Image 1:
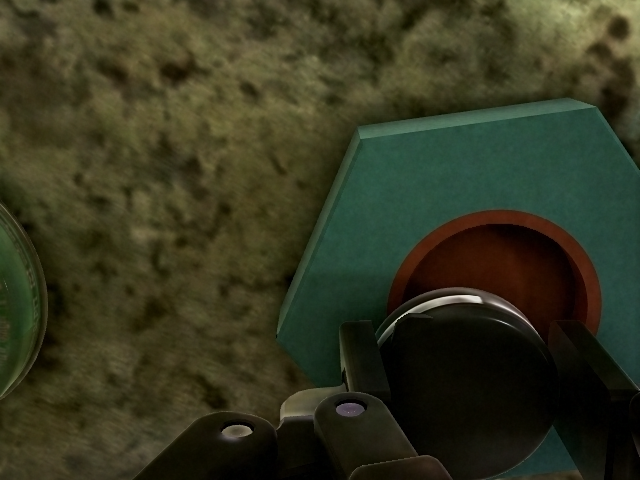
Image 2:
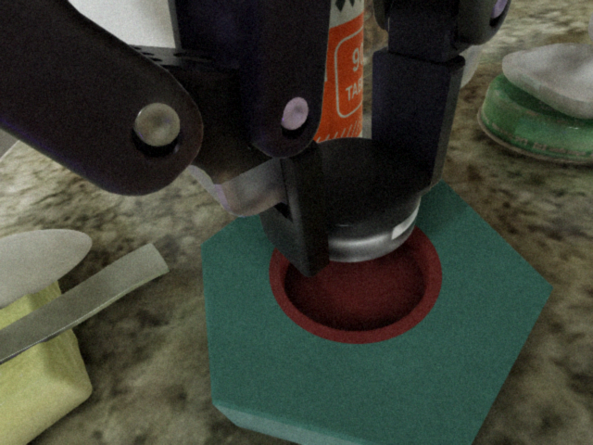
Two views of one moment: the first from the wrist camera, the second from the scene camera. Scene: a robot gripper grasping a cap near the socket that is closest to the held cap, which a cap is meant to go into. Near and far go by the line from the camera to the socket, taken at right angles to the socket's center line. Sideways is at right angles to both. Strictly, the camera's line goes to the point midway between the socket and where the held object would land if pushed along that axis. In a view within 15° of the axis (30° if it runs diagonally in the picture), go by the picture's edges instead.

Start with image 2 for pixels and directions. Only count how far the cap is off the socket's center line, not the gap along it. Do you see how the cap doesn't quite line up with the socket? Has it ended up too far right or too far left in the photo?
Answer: It's ended up too far left.
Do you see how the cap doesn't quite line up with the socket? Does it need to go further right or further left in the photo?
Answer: It needs to go further right.
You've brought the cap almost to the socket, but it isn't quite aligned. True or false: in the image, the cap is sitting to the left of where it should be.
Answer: True
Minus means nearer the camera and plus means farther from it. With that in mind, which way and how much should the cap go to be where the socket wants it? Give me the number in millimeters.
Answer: -15 mm
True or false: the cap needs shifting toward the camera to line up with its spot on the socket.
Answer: True
